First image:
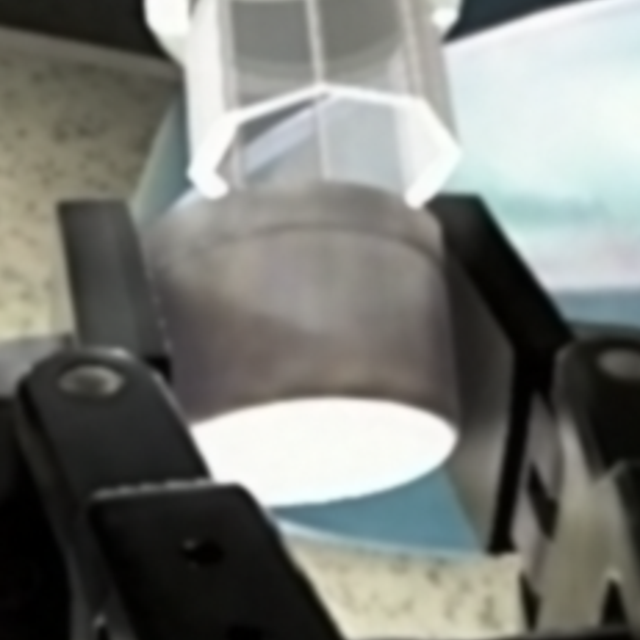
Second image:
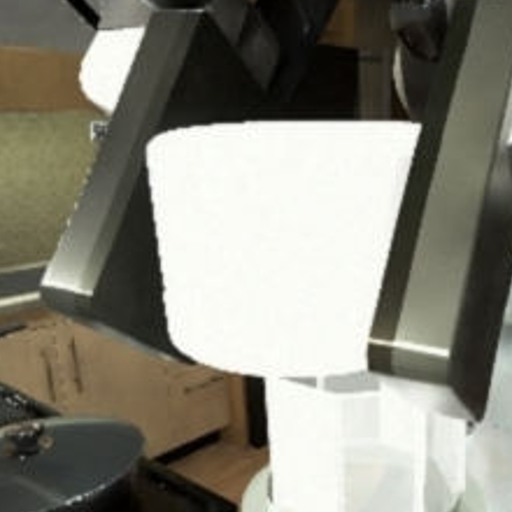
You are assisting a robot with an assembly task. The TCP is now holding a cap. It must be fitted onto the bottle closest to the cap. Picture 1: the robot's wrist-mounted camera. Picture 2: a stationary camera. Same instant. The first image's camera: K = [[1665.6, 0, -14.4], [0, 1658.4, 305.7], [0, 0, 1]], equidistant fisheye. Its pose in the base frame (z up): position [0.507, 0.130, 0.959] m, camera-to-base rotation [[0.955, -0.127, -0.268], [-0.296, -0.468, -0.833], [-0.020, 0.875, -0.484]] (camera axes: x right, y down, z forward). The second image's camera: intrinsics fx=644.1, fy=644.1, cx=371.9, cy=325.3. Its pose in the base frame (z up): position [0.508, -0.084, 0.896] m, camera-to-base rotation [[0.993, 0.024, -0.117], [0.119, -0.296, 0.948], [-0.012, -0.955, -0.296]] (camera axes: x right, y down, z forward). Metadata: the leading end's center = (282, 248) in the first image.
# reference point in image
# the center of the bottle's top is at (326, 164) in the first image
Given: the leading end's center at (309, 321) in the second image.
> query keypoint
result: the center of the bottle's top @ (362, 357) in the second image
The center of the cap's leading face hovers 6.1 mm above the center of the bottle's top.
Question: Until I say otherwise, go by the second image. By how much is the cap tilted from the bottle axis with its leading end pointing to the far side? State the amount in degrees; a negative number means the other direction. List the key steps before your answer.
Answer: If it were straight, the cap would be seen about 73° from end-on
It's seen about 67° from end-on
Its rear end leans 73 - 67 = 6° to the near side, so its leading end points to the far side
Answer: +6

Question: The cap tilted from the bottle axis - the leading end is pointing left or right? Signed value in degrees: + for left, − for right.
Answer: -1

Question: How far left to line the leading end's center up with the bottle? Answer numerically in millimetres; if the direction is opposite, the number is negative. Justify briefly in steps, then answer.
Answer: Leading end at (309, 321), bottle at (362, 357)
Gap along the axis ≈ 6.1 mm
Pushed straight on, it lands at (311, 369)
Its miss has a component of 51.2 px left
Scale that way ≈ 8.06 px/mm
Offset = 51.2 / 8.06 = 6.4 mm
Answer: -6.4

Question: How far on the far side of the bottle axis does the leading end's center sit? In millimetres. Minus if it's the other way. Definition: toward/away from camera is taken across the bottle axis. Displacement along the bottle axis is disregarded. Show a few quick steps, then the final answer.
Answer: The second image: leading end at (309, 321), bottle at (362, 357)
The first image: leading end at (282, 248), bottle at (326, 164)
Let g be the gap along the axis, d the offset away from the second image's camera, and s the offset to the right in the second image
s ≈ -6.3 mm
In the second image it looks 4.3 mm out along the axis: 0.94 g + 0.34 d + 0.01 s = 4.3
In the first image it looks 7.9 mm out along the axis: 0.83 g - 0.53 d - 0.14 s = 7.9
Solving: g = 6.0 mm, d = -3.8 mm
Answer: -3.8
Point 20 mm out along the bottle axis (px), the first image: (344, 343)
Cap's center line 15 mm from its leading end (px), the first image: (295, 389)
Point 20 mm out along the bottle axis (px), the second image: (359, 197)
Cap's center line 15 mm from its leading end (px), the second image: (300, 195)
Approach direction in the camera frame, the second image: [0.01, 0.96, 0.30]
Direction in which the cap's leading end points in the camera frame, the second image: [0.03, 0.91, 0.41]
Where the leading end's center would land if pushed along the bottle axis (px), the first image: (278, 197)

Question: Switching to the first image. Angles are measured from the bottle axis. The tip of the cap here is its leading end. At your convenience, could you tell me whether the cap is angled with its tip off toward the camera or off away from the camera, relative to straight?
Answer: Toward

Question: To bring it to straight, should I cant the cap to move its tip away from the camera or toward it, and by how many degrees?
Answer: Tip away from the camera, 7°

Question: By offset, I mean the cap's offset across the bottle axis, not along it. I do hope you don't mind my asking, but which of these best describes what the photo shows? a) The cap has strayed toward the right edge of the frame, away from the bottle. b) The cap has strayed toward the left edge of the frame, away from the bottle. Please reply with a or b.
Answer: b
